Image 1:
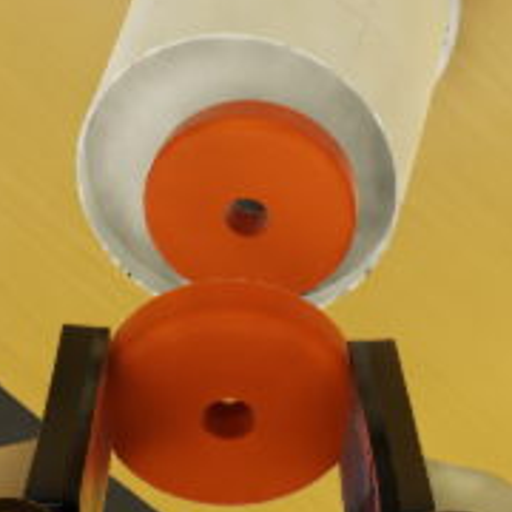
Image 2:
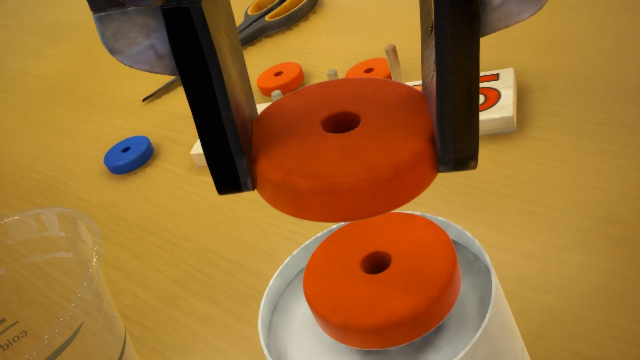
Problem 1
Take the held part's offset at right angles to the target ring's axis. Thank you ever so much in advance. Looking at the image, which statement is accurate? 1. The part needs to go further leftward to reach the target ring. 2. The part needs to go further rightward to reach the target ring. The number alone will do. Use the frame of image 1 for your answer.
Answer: 1
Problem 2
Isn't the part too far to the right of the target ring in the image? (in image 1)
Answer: Yes
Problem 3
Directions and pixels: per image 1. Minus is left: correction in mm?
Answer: -4.0 mm
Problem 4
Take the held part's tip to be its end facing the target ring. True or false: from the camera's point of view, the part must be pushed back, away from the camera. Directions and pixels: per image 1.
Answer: False
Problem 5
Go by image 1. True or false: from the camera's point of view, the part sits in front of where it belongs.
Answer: False
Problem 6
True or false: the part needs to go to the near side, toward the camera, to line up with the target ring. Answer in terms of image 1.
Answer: True
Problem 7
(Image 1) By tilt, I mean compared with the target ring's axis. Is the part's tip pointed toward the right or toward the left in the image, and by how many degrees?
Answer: Toward the left, 9°
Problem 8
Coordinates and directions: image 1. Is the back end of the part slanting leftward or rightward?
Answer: It slants rightward.
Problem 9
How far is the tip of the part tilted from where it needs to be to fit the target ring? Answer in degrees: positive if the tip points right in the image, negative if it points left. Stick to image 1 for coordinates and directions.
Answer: -9°
